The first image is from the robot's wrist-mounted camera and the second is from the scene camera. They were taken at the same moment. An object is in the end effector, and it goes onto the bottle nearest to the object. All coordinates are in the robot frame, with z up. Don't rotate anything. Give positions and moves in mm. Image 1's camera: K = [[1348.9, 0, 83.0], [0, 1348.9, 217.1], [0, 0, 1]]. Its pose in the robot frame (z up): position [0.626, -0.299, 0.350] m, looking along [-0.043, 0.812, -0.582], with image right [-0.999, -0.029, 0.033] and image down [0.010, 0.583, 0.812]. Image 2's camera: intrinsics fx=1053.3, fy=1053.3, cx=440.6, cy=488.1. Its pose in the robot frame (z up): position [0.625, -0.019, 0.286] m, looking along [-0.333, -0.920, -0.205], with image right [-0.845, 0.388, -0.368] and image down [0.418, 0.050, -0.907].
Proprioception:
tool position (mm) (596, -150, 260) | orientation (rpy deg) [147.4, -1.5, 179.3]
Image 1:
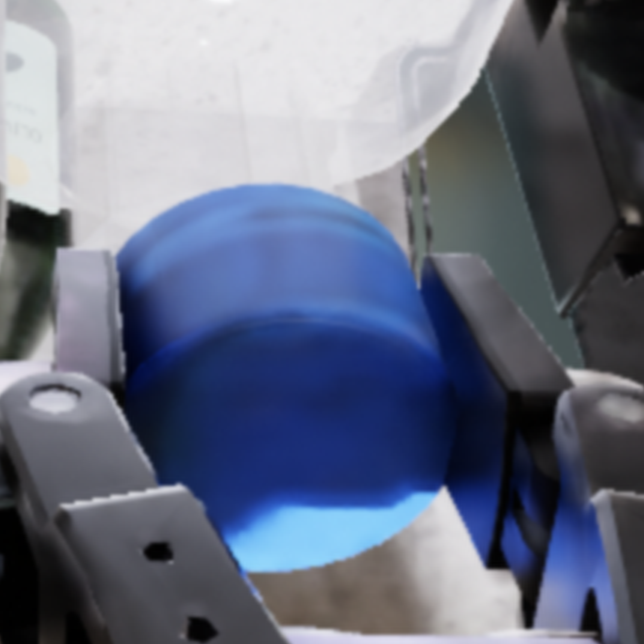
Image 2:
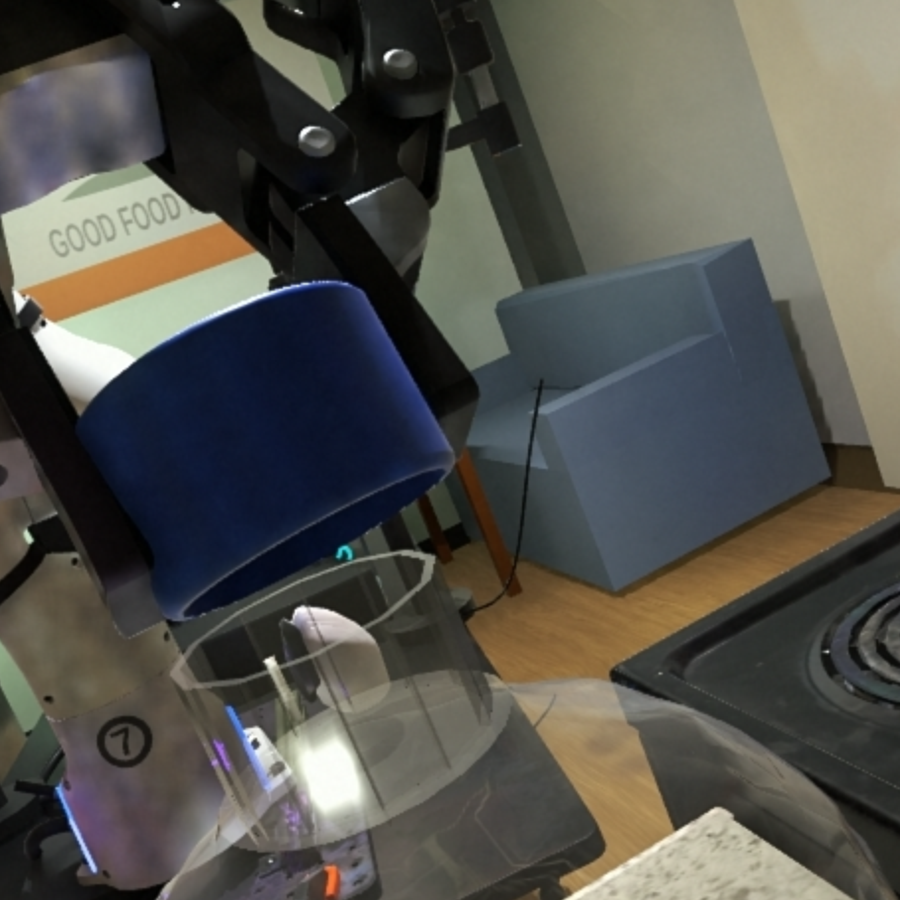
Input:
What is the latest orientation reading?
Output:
[147.4, -1.5, 179.3]
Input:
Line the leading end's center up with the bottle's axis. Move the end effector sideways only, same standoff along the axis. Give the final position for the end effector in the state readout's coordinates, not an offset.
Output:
(601, -149, 260)
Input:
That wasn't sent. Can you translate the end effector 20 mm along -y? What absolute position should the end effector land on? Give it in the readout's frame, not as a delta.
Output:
(596, -170, 260)
